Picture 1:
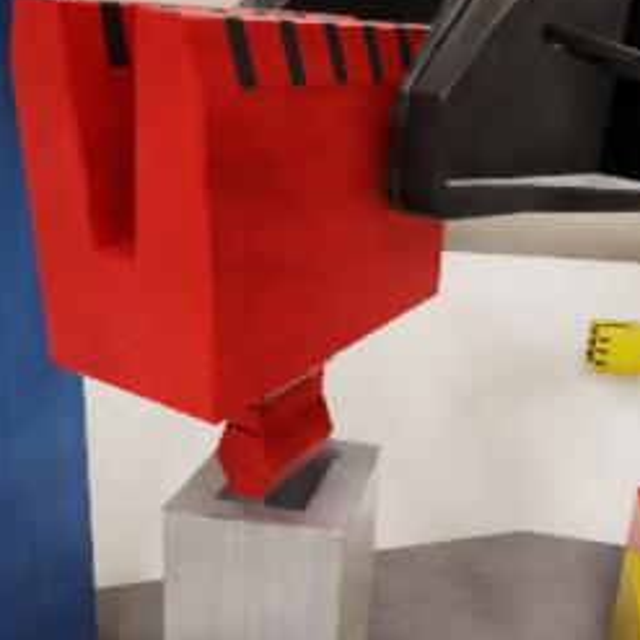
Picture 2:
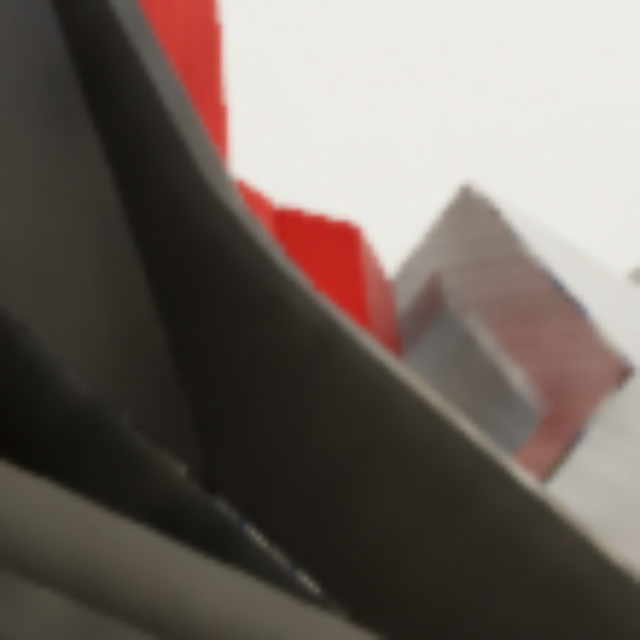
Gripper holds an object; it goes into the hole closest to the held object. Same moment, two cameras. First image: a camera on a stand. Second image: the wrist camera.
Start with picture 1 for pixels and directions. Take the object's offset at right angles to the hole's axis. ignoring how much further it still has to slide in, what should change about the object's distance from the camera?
make it farther
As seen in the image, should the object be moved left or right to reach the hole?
Right
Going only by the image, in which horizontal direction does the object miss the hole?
Leftward
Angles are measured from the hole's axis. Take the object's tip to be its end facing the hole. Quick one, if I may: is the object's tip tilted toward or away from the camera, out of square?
Away
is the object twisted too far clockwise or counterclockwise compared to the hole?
clockwise
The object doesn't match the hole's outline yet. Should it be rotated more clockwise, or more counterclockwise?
It should be rotated more counterclockwise.
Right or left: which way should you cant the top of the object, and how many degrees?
Right, 2 degrees
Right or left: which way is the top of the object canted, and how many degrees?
Left, 2 degrees
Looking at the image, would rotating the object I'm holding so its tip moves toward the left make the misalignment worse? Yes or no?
No
